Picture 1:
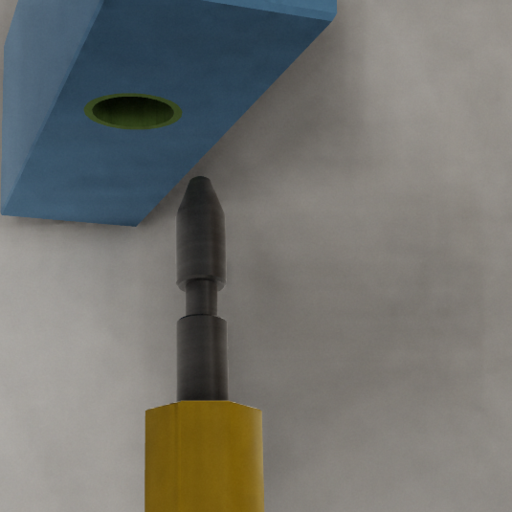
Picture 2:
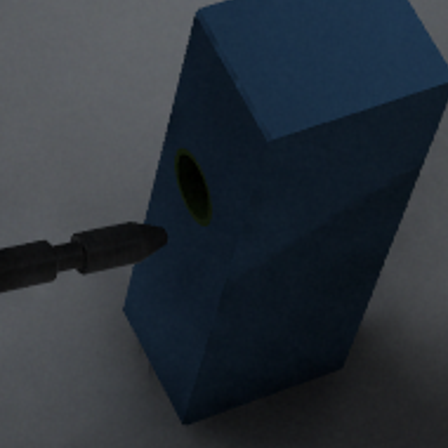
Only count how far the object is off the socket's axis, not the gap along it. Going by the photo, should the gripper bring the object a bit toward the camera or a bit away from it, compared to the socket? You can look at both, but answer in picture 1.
A bit away from the camera, 0.9 mm.
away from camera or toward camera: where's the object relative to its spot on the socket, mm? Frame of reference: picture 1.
toward camera, 0.9 mm
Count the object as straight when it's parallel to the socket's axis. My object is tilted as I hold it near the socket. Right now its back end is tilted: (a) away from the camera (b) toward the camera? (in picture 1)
b
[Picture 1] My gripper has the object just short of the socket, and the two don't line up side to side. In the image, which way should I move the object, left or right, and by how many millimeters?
Left, 8.2 mm
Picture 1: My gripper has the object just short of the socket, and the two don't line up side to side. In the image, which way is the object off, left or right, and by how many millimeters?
Right, 8.2 mm
